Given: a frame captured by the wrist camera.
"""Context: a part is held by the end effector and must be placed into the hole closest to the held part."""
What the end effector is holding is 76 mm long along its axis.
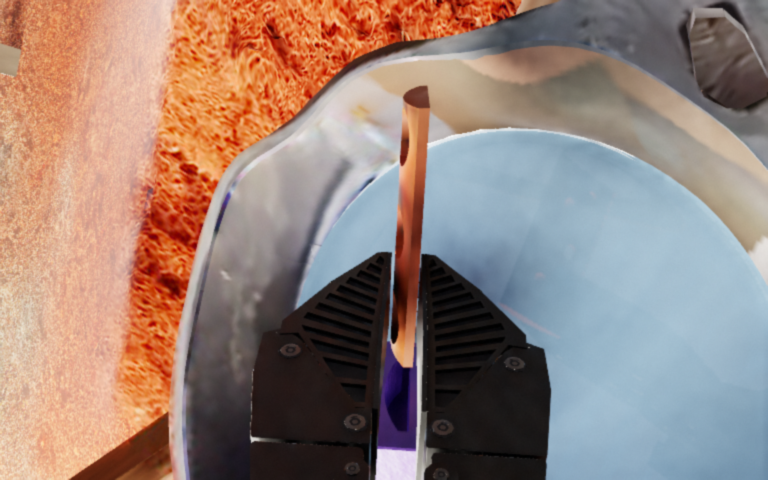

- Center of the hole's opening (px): x=397, y=389
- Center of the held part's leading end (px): x=401, y=337
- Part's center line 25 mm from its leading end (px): x=405, y=265
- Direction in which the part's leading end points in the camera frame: [-0.03, 0.93, 0.36]
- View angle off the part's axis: 60.2 degrees
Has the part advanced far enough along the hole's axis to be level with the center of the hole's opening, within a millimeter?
No
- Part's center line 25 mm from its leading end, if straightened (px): x=405, y=272
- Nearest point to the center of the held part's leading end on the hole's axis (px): x=400, y=332
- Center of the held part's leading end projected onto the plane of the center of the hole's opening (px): x=398, y=394
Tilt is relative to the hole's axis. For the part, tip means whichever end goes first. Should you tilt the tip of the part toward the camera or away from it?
away
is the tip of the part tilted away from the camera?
no
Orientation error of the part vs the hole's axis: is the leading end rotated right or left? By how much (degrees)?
0.7 degrees right
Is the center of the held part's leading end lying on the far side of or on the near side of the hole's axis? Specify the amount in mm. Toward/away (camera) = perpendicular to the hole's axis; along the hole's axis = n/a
2.5 mm to the near side
